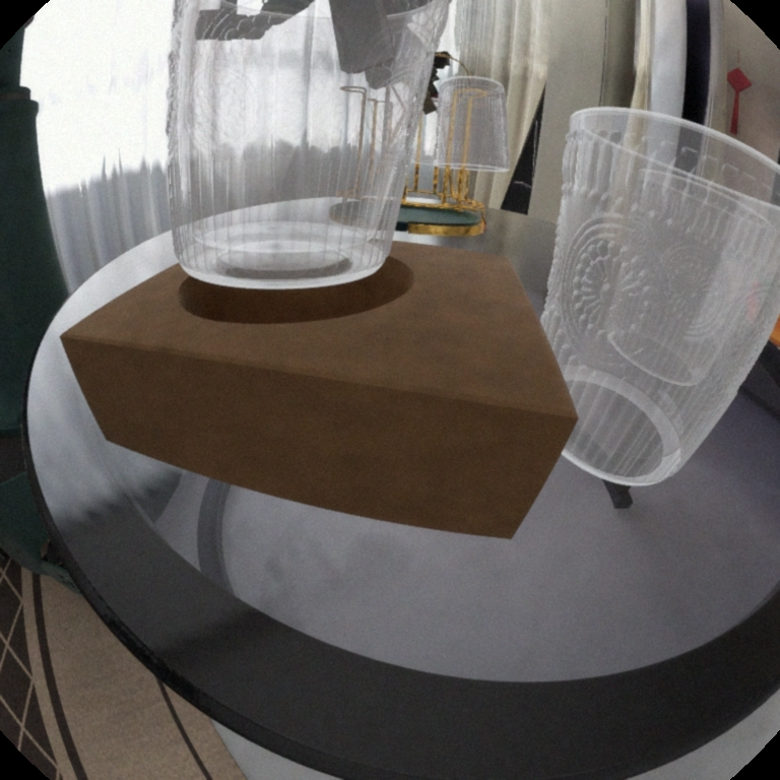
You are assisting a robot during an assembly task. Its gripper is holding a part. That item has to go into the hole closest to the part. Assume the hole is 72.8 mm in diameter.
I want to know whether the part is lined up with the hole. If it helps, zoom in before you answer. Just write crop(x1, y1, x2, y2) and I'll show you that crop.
crop(80, 0, 550, 470)
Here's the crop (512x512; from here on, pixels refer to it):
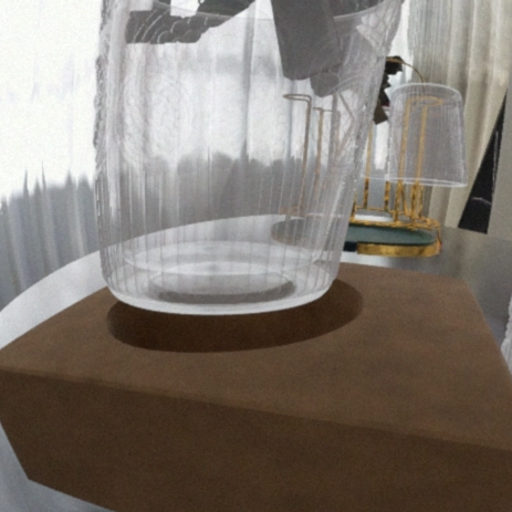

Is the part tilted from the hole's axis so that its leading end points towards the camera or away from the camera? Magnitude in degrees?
1° towards

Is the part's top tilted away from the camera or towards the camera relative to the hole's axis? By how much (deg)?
1° away

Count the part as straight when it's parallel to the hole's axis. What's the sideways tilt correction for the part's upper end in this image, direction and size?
Left, 5°

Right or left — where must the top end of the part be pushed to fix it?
It must be pushed to the left.

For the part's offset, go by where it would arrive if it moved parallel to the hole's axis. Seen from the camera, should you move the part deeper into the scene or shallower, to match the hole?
Shallower

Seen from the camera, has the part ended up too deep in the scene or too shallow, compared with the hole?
Too deep
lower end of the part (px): [219, 282]
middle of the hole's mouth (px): [233, 295]
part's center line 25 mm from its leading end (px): [224, 198]
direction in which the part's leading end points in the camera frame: [-0.14, 0.81, 0.57]
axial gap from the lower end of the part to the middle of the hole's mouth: 0.21 cm
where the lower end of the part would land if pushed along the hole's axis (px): [219, 289]
